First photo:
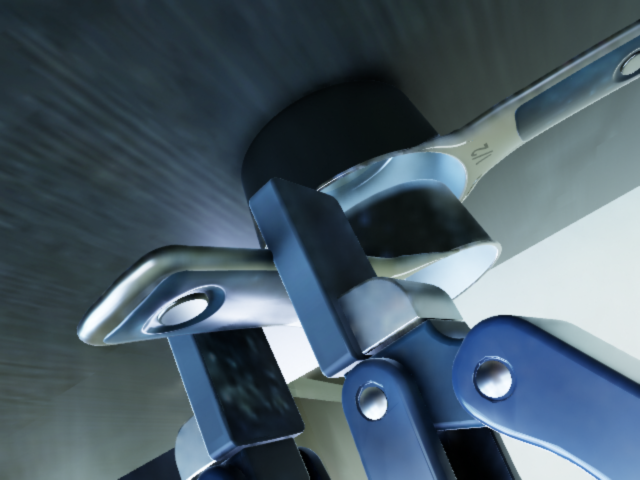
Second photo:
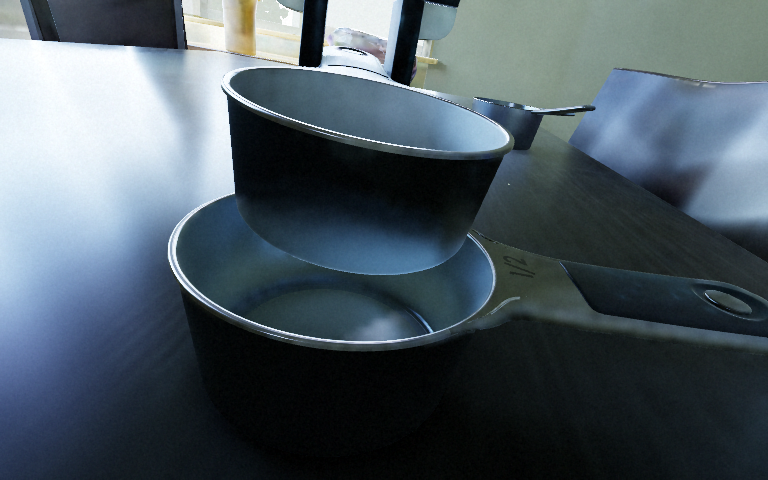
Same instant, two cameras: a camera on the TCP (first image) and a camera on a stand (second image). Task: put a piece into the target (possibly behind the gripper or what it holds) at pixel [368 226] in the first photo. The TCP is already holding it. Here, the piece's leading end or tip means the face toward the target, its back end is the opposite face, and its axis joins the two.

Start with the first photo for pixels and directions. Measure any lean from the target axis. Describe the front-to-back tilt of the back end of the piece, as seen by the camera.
Leaning away from the camera
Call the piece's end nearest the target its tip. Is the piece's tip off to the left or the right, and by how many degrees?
The left, 4°
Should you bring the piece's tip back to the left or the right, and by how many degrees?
The right, 4°
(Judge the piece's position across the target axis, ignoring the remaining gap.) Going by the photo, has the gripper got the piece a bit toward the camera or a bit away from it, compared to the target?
A bit toward the camera, 5.4 mm.
